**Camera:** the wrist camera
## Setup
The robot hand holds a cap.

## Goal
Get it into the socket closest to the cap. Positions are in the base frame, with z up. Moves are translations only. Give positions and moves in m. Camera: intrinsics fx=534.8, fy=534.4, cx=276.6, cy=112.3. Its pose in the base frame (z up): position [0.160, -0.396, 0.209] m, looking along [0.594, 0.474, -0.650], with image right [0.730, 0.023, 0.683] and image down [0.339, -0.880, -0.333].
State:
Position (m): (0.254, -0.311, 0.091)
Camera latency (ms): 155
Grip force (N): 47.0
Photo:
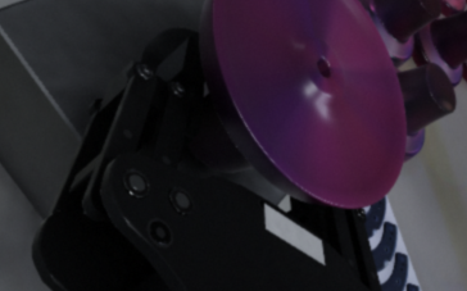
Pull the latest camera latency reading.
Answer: 155 ms

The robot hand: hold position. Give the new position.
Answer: (0.254, -0.311, 0.091)
